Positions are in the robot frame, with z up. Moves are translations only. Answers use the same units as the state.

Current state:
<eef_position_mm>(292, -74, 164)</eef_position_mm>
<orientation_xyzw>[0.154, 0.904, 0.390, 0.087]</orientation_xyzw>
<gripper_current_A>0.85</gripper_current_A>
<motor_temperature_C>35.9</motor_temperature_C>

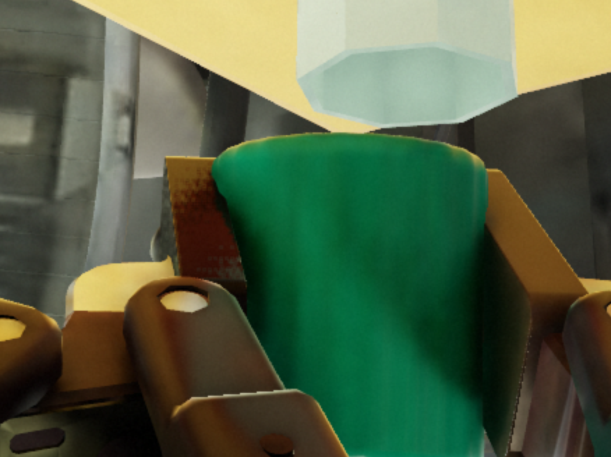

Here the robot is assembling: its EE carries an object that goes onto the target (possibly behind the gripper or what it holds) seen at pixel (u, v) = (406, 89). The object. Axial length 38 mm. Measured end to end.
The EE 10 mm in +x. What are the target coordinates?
(302, -74, 164)
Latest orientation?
[0.154, 0.904, 0.390, 0.087]
